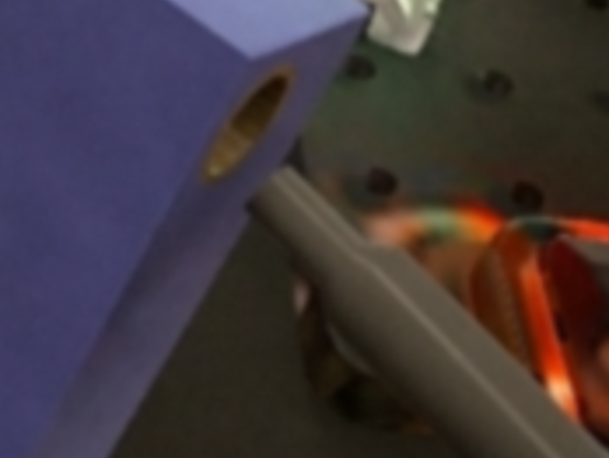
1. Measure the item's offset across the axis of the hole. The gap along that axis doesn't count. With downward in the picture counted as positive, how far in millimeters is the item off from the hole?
+3.7 mm

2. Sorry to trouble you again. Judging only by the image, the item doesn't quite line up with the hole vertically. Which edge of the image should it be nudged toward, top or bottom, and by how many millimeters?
Top, 3.7 mm

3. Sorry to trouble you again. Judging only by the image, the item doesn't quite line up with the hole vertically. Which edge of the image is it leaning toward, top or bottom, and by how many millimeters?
Bottom, 3.7 mm

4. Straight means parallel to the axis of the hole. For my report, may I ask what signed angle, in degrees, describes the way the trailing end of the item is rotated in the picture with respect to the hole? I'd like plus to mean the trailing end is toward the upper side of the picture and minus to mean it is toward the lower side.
-8°

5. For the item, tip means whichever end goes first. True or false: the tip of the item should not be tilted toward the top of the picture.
True

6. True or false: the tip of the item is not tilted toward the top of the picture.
False

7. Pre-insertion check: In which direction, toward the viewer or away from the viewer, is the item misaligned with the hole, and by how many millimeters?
Away from the viewer, 2.3 mm

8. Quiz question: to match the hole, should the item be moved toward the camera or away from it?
Toward it
